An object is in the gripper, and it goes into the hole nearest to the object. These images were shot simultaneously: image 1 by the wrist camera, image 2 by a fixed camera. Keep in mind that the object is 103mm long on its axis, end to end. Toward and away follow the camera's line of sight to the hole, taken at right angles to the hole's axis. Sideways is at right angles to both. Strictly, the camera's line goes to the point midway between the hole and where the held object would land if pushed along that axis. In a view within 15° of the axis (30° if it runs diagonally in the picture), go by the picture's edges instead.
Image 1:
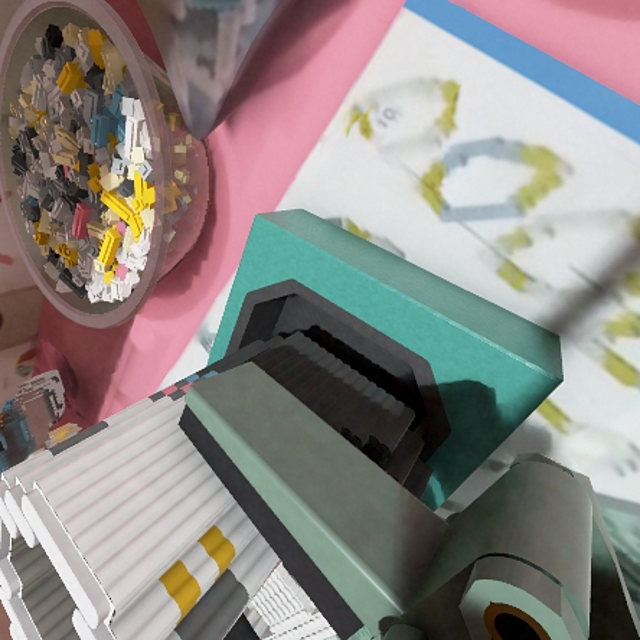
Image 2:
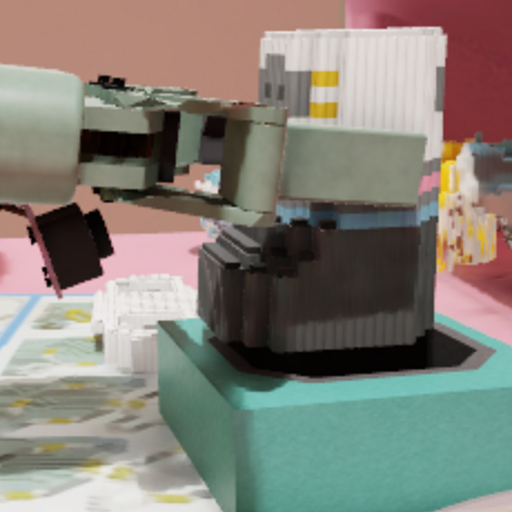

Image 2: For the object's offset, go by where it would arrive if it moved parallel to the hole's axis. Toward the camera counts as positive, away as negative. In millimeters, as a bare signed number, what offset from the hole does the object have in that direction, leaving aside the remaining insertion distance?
-5.2
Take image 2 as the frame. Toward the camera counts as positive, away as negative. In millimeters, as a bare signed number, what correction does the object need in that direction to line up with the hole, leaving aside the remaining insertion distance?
5.2
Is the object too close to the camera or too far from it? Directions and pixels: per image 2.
Too far
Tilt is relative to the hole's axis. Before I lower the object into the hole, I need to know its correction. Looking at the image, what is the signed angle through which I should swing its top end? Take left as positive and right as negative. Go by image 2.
2°
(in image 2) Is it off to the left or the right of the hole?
left
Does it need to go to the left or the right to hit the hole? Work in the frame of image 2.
right
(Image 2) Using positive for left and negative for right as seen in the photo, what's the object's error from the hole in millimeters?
+12.2 mm
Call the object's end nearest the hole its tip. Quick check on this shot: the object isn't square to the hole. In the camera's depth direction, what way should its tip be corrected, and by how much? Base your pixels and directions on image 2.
Toward the camera, 3°
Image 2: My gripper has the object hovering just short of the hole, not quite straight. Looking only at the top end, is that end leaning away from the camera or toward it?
Toward the camera.
